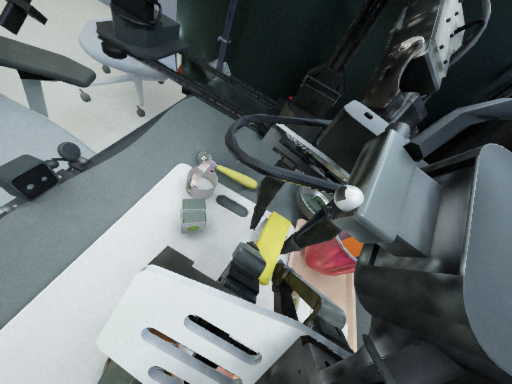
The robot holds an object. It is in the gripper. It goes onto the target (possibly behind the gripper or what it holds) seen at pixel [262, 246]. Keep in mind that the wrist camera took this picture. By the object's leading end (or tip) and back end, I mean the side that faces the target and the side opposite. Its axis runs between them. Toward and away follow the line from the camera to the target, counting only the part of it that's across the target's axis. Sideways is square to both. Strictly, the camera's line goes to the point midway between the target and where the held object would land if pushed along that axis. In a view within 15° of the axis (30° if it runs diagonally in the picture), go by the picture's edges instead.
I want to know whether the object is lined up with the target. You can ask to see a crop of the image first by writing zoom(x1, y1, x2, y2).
zoom(190, 190, 340, 340)
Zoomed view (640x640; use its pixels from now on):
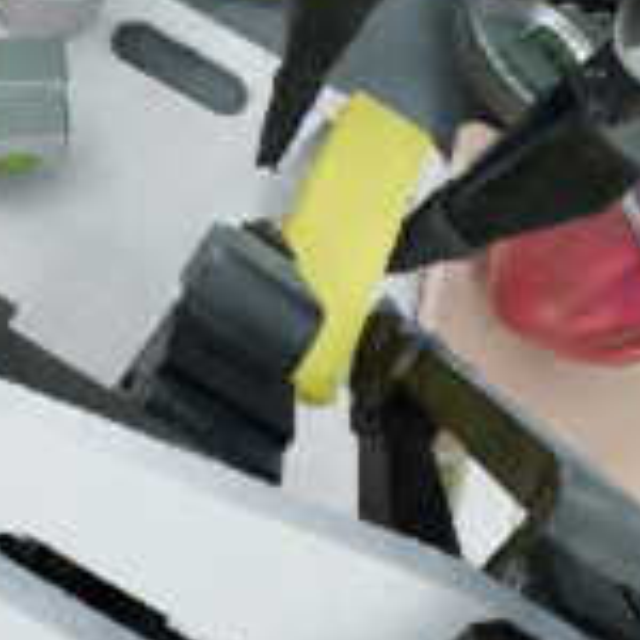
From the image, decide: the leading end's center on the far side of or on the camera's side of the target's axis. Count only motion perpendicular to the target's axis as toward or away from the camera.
Camera's side
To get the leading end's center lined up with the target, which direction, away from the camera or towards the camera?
Away
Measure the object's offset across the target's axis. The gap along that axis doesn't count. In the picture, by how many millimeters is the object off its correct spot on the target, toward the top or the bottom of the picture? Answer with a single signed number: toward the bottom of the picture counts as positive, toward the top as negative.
+2.9 mm
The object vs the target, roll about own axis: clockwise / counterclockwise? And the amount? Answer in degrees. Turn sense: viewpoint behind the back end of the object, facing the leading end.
Counterclockwise, 13°
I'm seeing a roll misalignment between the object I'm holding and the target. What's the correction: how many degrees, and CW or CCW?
13° CW
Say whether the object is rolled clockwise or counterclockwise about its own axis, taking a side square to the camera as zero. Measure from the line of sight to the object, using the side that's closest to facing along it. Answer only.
Counterclockwise
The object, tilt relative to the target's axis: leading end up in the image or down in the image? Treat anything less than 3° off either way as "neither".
Up
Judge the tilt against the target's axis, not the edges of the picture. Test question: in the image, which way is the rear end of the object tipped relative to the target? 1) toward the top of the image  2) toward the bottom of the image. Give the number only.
2
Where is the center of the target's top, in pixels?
(311, 240)
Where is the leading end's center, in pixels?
(329, 241)
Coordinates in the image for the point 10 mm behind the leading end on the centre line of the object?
(347, 230)
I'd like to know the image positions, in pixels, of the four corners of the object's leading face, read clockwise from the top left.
(341, 102), (413, 151), (314, 412), (222, 354)
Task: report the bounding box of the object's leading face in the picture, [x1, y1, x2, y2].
[222, 102, 413, 412]
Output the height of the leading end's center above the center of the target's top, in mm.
10.3 mm
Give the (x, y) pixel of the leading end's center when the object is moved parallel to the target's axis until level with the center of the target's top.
(312, 254)
